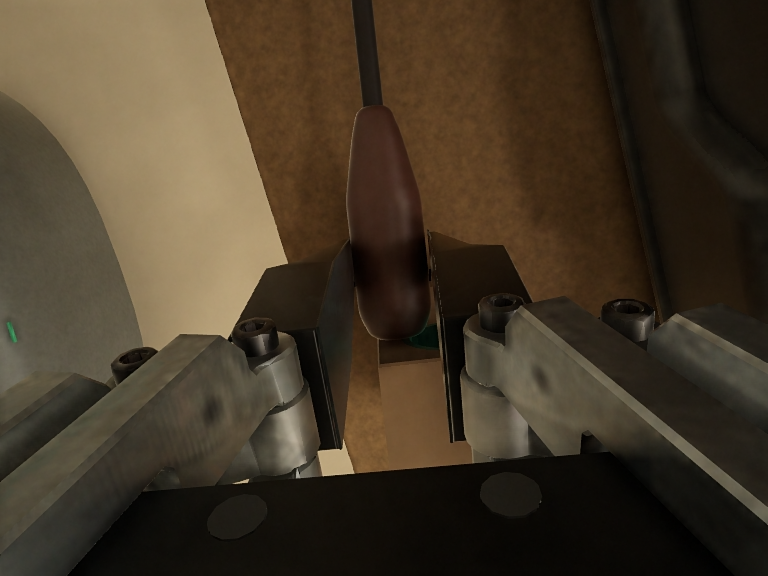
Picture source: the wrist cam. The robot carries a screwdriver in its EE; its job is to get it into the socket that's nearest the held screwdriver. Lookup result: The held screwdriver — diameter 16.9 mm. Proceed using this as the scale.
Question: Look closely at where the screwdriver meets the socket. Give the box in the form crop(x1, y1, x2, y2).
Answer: crop(180, 80, 540, 440)
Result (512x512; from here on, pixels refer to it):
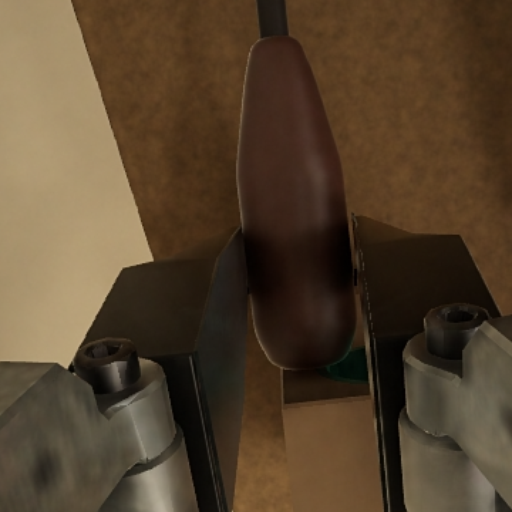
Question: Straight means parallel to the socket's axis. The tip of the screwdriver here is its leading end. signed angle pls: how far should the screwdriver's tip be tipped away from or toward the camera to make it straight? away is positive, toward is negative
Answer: +3°
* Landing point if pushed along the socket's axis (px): (310, 366)
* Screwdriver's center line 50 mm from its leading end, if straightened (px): (276, 48)
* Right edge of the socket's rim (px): (461, 354)
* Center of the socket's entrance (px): (393, 360)
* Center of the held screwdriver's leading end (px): (310, 363)
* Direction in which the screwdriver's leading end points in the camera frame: [0.11, 0.99, 0.12]
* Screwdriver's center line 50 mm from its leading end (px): (276, 51)
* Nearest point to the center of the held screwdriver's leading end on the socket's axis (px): (393, 358)
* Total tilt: 3 degrees
